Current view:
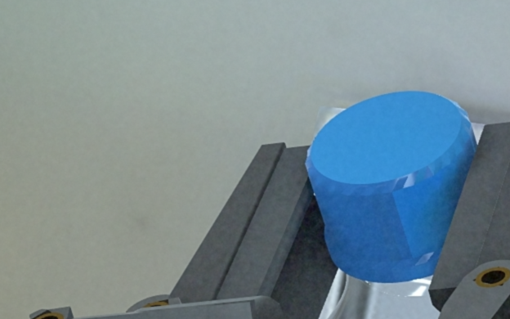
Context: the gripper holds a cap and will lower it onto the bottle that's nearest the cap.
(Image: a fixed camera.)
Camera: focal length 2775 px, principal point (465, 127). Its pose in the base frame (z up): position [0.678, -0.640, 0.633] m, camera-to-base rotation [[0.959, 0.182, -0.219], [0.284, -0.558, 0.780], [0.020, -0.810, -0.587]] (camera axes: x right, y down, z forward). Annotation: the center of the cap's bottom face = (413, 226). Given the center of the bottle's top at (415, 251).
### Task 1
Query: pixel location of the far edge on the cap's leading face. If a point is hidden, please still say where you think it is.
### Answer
(415, 175)
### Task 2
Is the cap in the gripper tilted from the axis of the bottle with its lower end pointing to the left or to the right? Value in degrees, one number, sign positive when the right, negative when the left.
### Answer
+15
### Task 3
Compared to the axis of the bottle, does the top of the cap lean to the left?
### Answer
yes
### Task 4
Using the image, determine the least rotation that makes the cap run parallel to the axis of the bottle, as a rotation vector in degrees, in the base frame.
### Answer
[-3, 15, 0]
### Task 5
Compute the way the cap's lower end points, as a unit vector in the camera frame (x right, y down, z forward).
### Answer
[0.24, 0.80, 0.55]
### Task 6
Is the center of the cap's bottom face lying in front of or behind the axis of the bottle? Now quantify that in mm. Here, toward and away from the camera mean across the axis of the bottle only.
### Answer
0 mm
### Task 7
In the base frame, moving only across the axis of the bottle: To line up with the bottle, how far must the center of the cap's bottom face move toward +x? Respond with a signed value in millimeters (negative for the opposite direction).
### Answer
0
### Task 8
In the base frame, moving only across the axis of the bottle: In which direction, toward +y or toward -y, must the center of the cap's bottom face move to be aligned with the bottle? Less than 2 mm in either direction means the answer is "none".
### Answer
none
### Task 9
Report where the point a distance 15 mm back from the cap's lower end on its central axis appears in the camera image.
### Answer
(393, 162)
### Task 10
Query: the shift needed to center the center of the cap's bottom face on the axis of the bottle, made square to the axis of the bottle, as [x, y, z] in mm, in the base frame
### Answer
[0.2, 0.6, 0.0]
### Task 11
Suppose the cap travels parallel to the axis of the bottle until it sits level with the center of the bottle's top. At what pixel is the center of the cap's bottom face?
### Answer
(413, 252)
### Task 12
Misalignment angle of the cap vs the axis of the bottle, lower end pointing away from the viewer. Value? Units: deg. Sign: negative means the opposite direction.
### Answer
-1
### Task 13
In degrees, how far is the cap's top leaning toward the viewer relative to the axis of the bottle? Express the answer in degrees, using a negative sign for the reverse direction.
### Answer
-1
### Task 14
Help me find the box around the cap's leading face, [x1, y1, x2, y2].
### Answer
[329, 172, 499, 283]
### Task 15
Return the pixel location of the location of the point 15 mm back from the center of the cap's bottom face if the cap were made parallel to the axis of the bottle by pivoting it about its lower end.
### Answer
(414, 161)
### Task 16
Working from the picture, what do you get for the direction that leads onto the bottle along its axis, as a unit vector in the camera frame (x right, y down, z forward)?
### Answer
[-0.02, 0.81, 0.59]
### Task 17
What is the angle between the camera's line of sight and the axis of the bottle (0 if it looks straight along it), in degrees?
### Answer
52
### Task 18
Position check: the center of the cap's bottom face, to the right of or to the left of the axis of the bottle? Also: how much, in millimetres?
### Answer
0 mm
